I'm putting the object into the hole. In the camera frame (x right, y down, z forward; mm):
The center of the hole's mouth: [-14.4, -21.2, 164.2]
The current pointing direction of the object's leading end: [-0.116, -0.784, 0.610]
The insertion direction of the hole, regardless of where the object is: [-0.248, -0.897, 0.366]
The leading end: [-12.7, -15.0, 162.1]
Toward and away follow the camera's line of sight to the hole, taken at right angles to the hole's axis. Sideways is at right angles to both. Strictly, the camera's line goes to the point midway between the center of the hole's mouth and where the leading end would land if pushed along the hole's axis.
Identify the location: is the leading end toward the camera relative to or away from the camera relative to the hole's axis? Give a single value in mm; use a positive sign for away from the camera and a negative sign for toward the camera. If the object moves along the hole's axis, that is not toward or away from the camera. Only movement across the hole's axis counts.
0.4
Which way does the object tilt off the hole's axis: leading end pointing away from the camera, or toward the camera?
away
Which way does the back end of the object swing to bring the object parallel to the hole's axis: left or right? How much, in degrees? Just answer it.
right, 6°
